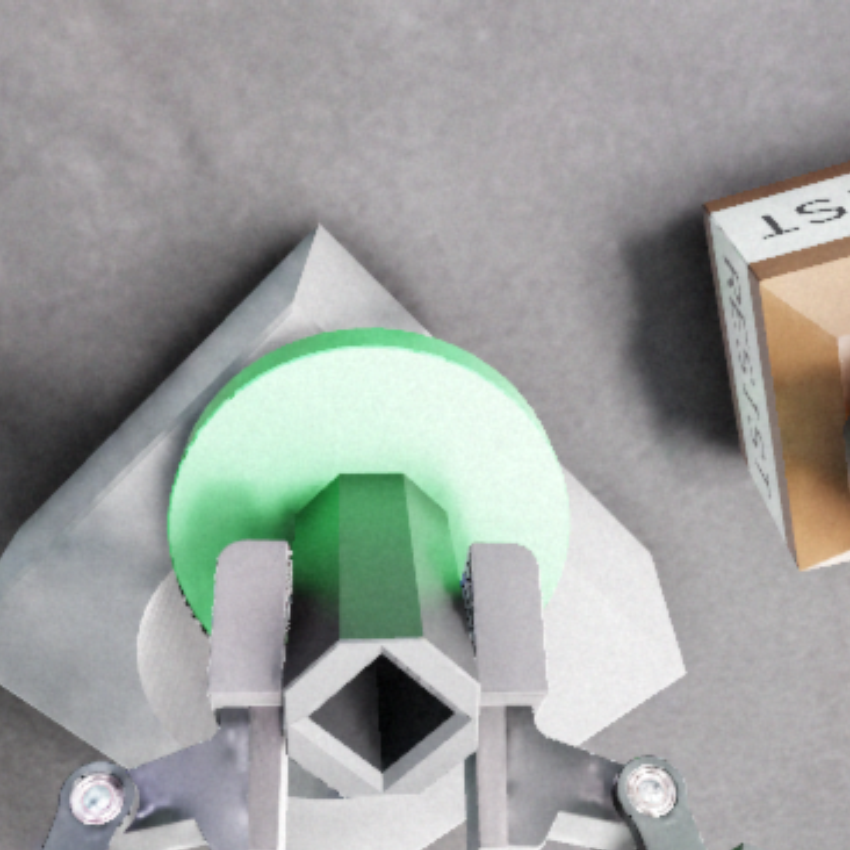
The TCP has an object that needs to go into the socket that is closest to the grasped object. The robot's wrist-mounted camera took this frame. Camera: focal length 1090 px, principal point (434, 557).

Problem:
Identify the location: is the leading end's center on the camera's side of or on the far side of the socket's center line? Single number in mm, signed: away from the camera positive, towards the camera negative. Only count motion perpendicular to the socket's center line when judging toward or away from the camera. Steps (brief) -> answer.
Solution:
Leading end at (370, 514), socket at (314, 672)
Gap along the axis ≈ 4.0 mm
Pushed straight in, it lands at (371, 500)
Its miss has a component of 178.4 px towards the camera
Scale that way ≈ 5.4 px/mm
Offset = 178.4 / 5.4 = 33.0 mm
Answer: -33.0
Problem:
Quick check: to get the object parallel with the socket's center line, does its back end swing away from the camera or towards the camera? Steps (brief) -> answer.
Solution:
If it were straight, the object would be seen about 31° from end-on
It's seen about 26° from end-on
Its back end leans 31 - 26 = 5° towards the camera, so its leading end points away from the camera
Answer: Away
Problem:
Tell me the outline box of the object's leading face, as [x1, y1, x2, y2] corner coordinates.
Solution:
[176, 327, 559, 671]
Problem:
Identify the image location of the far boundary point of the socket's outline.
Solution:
(298, 797)
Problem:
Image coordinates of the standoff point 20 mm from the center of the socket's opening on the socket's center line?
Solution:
(300, 760)
